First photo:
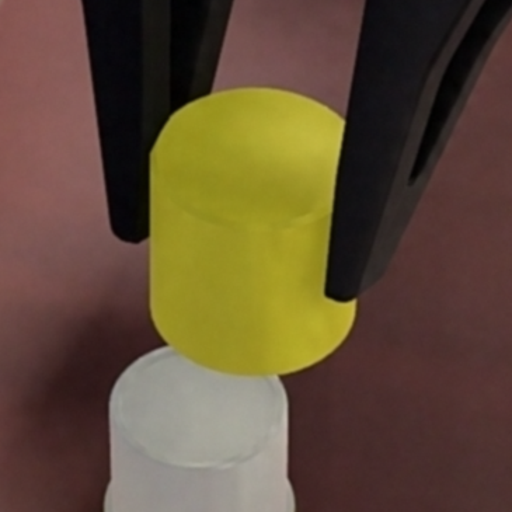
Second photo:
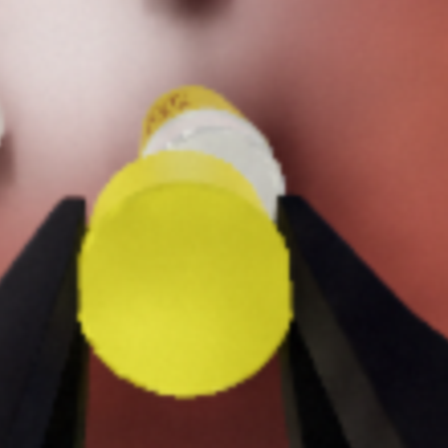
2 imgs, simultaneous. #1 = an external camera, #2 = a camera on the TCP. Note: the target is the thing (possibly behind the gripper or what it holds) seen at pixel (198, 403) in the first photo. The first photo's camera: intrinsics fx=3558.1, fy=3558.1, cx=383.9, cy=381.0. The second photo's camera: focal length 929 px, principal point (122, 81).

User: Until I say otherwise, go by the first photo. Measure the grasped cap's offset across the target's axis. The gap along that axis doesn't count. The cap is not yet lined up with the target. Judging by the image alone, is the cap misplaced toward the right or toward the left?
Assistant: Toward the right

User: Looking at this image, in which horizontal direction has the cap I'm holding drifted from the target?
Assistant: To the right.

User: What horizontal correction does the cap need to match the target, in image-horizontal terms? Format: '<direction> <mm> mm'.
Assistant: left 6.7 mm
